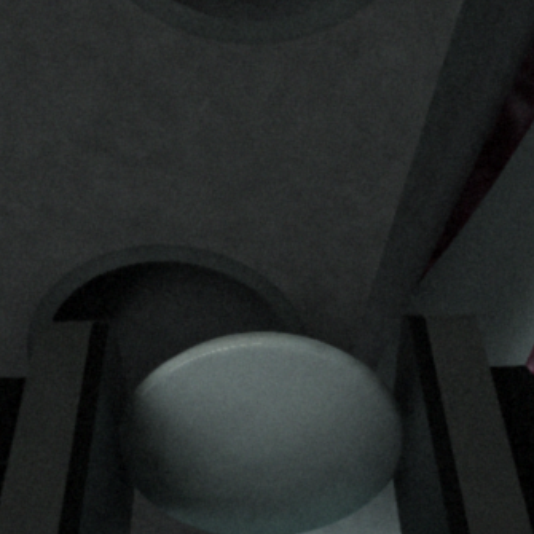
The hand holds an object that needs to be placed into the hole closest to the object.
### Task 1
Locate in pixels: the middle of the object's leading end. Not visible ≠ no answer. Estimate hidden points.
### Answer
(261, 398)
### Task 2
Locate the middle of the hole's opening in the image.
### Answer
(171, 361)
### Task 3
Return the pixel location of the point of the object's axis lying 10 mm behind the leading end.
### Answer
(263, 468)
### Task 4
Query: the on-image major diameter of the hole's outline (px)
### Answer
246 px
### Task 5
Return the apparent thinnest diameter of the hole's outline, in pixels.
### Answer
183 px
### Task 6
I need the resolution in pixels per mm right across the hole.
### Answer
8.1
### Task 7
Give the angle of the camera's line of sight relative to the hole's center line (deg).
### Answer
41 degrees
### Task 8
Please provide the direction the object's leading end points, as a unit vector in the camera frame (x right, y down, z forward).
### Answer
[-0.06, -0.75, 0.66]
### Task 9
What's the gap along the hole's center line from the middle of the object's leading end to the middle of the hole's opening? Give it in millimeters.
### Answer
17.0 mm
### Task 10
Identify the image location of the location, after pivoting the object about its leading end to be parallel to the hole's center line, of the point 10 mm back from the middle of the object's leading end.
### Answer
(264, 466)
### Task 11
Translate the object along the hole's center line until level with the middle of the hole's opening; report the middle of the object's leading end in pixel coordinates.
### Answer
(258, 299)
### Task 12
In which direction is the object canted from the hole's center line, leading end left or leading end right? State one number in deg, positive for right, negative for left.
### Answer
0
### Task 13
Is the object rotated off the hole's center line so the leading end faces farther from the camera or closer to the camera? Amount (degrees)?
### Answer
closer, 1 degree
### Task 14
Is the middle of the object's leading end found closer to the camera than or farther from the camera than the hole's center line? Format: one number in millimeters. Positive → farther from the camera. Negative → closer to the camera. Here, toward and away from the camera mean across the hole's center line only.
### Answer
-10.1
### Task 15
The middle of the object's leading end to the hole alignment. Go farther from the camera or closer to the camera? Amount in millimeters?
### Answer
farther, 10.1 mm
